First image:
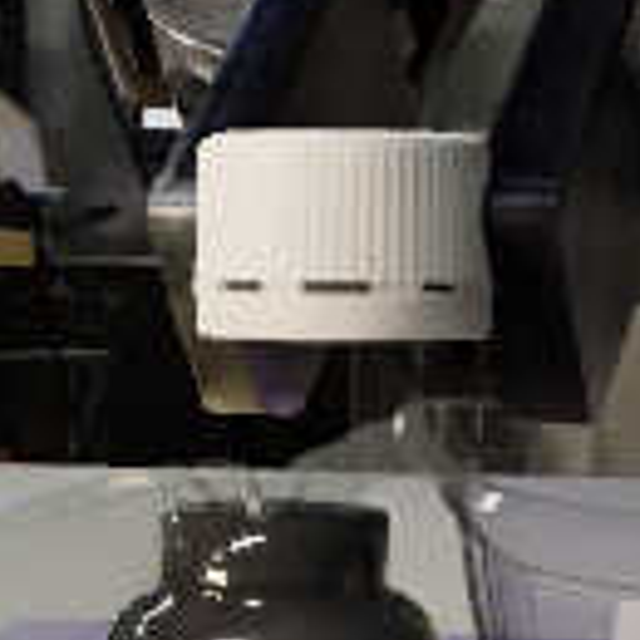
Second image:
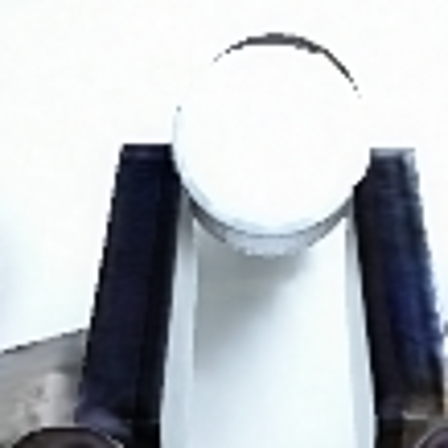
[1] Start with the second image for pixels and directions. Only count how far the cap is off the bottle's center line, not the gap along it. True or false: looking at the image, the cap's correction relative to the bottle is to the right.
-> True

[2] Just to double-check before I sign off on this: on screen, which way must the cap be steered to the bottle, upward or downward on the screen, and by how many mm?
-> Upward, 10.6 mm
